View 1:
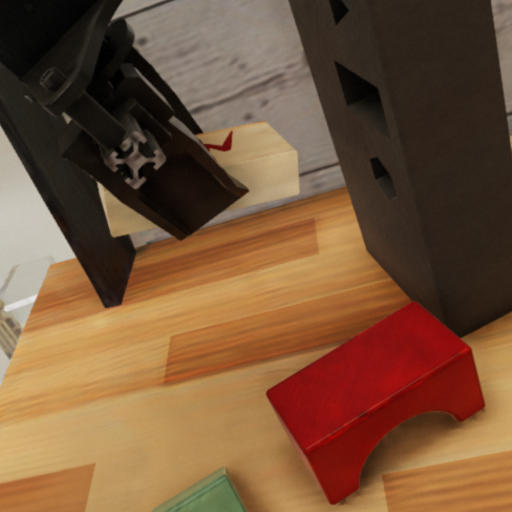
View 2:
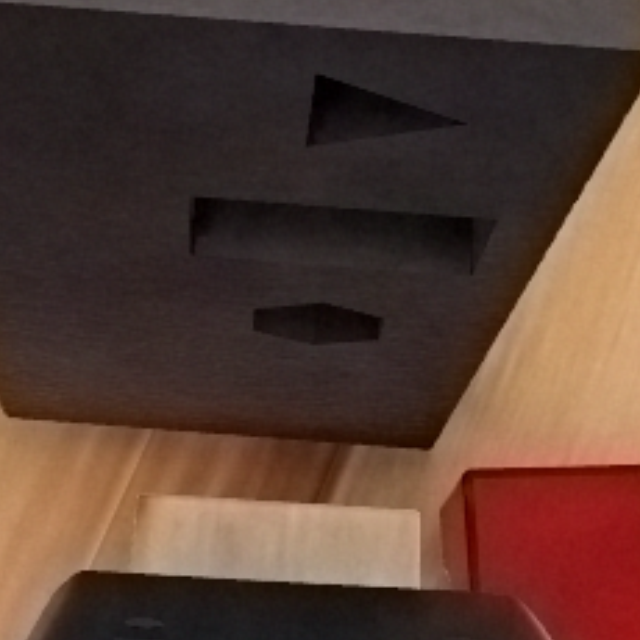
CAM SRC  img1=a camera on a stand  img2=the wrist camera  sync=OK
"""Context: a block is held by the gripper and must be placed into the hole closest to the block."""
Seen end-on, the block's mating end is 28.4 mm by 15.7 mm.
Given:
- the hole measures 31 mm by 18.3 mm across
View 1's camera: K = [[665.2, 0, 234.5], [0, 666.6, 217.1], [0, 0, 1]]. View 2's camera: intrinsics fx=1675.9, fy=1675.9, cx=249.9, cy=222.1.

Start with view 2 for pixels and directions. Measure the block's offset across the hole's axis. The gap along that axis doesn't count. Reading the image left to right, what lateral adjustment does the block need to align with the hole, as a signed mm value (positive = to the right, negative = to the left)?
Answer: +4 mm

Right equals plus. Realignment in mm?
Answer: 4 mm

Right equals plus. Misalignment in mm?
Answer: -4 mm

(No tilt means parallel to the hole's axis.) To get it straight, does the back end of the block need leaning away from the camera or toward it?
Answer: Away from the camera

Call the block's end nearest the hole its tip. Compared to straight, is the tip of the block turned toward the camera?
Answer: No

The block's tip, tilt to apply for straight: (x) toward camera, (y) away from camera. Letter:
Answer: x

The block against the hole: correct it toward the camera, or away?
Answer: toward the camera

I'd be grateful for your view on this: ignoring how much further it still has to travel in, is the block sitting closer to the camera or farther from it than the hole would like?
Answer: farther
